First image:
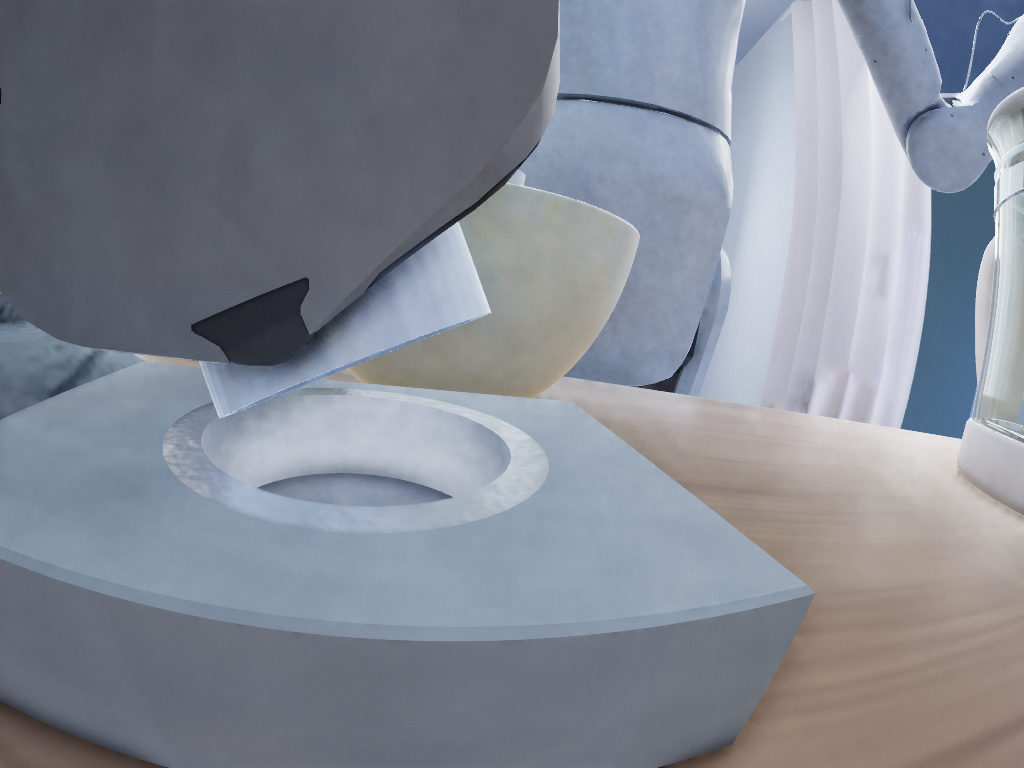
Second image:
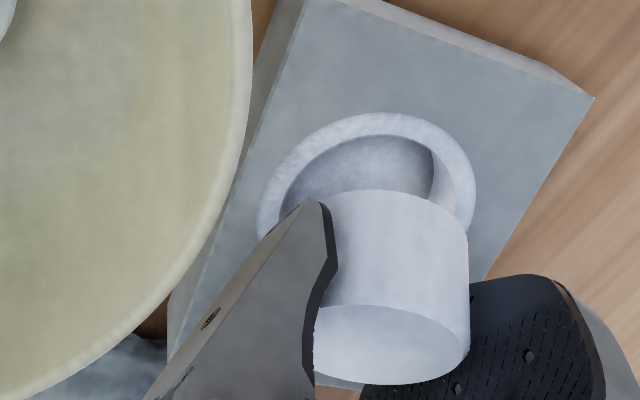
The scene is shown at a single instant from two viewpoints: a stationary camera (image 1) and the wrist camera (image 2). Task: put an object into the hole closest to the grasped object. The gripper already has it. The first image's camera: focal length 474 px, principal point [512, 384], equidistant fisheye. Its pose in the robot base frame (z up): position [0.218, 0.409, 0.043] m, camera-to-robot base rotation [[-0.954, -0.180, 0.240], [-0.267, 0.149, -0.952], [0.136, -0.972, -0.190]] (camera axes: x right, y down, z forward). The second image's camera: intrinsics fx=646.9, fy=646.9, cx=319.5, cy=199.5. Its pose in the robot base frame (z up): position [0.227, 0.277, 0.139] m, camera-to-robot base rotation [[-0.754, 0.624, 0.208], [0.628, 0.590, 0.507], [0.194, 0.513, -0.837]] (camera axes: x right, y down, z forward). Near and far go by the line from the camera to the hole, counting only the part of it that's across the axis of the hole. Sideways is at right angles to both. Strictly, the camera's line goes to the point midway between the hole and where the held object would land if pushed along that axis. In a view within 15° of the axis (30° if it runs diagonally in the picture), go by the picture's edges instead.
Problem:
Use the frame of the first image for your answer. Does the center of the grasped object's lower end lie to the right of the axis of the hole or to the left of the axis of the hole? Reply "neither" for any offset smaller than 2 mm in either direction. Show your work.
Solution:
Leading end at [354, 363], hole at [356, 434]
Gap along the axis ≈ 9.3 mm
Pushed straight in, it lands at [350, 434]
Its miss has a component of 6.2 px left
Scale that way ≈ 7.54 px/mm
Offset = 6.2 / 7.54 = 0.8 mm
Final answer: neither
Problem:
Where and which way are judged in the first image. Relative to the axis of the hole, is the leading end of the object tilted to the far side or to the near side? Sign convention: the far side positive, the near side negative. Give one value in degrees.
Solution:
-11
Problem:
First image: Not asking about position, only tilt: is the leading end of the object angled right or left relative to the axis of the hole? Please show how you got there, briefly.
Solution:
Leading end at [354, 363]
10 mm back along its center line: [328, 289]
If it were straight, that would be at [362, 284]
The difference has a component of 33.4 px left
At about 7.86 px/mm, that's 33.4 / 7.86 = 4.2 mm
Its tail end leans asin(4.2 / 10) = 25° that way, so its leading end points right
Final answer: right
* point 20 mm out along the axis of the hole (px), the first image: [369, 279]
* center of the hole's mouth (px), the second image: [368, 216]
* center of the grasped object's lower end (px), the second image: [379, 243]
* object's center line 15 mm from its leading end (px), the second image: [374, 306]
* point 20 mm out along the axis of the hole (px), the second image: [394, 271]
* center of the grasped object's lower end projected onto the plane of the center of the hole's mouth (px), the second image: [367, 220]
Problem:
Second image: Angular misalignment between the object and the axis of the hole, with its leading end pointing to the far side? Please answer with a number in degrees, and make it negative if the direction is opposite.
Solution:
-13
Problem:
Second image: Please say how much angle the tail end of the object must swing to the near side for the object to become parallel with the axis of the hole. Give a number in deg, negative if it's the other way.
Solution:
+13
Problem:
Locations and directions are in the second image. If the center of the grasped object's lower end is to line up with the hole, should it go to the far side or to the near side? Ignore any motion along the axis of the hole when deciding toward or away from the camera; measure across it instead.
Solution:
near side
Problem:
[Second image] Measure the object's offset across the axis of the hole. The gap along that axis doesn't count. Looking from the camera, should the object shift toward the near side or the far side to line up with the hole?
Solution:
Near side
